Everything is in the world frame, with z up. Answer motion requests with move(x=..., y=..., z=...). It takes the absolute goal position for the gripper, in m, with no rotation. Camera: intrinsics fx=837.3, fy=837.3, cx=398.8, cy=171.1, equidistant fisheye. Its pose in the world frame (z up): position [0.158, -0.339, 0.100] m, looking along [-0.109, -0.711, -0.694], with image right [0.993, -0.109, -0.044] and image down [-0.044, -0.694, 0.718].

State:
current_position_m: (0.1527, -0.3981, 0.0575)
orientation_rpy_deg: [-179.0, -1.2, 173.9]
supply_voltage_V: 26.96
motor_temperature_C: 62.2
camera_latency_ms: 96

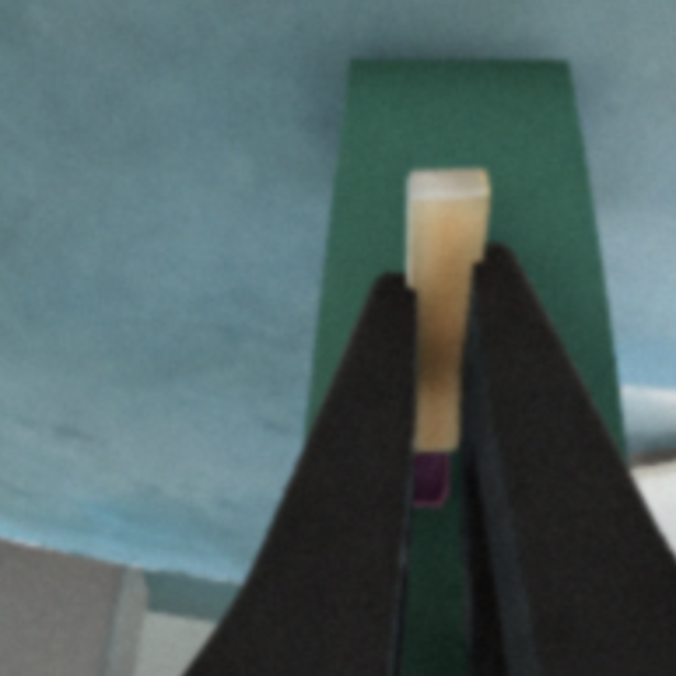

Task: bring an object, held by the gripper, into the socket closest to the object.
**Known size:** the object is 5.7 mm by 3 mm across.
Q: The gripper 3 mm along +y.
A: move(x=0.1527, y=-0.3951, z=0.0575)
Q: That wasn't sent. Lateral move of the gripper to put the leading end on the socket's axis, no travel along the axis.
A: move(x=0.1485, y=-0.3978, z=0.0572)
